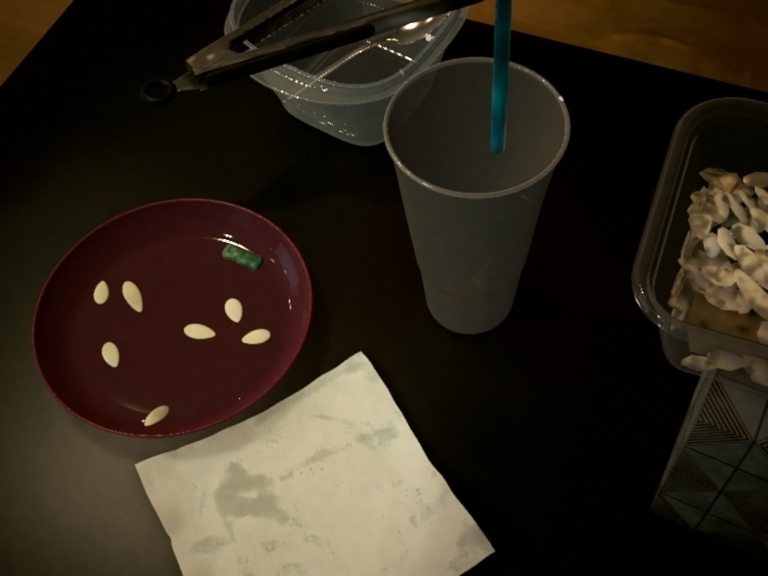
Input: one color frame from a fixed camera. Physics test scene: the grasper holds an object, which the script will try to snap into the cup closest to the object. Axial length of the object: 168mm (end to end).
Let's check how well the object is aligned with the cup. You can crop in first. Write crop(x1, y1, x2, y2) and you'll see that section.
crop(348, 0, 768, 420)
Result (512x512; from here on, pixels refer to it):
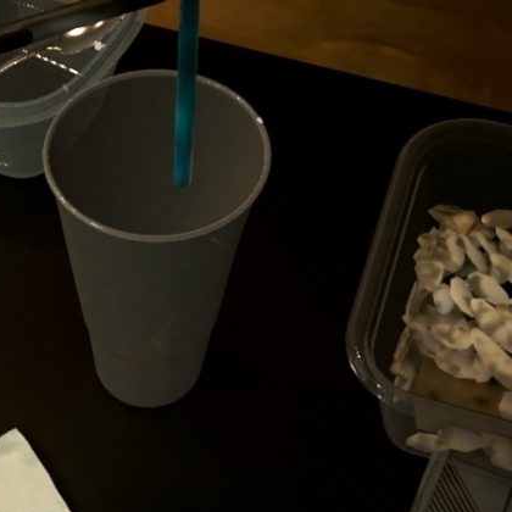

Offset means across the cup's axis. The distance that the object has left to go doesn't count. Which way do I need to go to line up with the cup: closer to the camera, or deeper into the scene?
Deeper into the scene.

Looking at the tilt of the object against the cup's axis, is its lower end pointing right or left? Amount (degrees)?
1 degree right

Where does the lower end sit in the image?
[182, 182]

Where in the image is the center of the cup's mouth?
[156, 149]

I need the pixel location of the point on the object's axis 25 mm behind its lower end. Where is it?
[184, 141]

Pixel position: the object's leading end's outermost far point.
[182, 176]

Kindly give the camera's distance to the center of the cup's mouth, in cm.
52.8 cm

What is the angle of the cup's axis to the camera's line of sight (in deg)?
42

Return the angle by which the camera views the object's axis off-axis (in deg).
41

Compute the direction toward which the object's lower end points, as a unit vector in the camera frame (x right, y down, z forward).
[0.07, 0.55, 0.83]

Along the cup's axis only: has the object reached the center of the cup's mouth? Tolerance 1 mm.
yes

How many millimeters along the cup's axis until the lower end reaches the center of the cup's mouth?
0 mm

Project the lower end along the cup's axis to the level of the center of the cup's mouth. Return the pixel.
[182, 183]
